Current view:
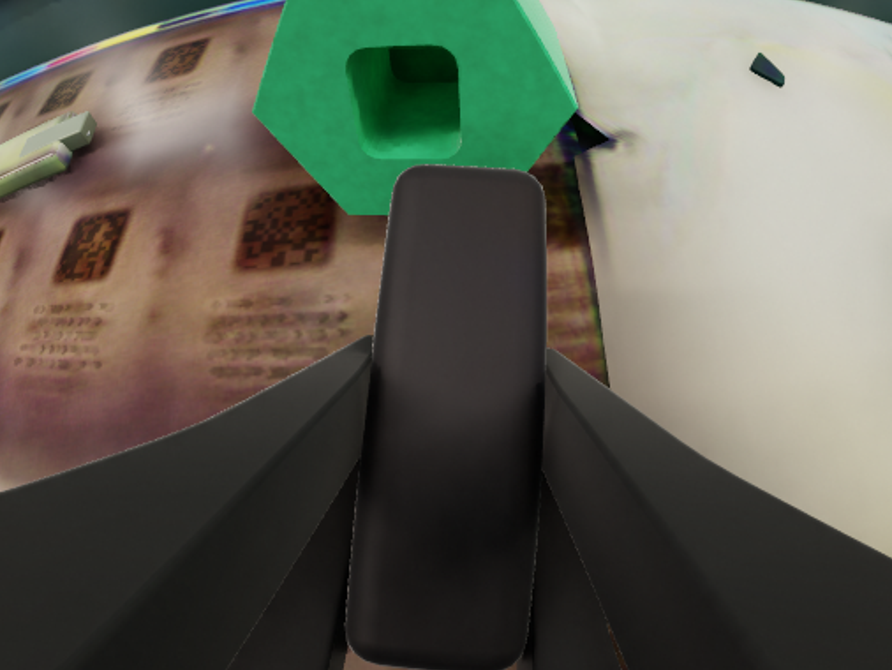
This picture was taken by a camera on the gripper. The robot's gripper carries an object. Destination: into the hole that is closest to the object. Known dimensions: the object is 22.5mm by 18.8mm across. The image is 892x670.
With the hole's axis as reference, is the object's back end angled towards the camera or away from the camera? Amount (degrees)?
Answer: Away, 20 degrees

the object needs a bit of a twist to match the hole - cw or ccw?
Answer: ccw

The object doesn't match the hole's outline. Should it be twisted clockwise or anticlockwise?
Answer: anticlockwise

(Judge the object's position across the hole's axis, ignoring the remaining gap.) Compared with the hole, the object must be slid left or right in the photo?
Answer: Left

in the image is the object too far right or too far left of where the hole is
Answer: too far right

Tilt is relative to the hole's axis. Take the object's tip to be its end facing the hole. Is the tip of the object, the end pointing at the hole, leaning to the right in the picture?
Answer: No

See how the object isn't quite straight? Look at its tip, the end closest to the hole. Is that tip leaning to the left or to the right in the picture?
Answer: Left

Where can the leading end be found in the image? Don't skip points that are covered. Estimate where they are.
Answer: (468, 200)

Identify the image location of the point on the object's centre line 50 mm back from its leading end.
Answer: (440, 588)

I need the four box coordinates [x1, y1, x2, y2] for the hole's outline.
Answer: [341, 44, 461, 159]

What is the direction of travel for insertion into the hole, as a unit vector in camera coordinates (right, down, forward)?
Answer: [0.12, -0.72, 0.68]

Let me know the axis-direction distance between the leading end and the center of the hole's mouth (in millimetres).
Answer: 25.0 mm

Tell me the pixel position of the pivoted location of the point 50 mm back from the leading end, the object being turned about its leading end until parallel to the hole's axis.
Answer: (422, 604)

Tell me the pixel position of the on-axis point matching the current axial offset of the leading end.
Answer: (376, 190)

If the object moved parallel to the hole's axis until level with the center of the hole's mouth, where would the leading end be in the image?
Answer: (476, 112)

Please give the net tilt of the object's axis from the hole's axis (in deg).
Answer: 21 degrees

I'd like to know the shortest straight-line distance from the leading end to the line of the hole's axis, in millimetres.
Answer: 12.8 mm
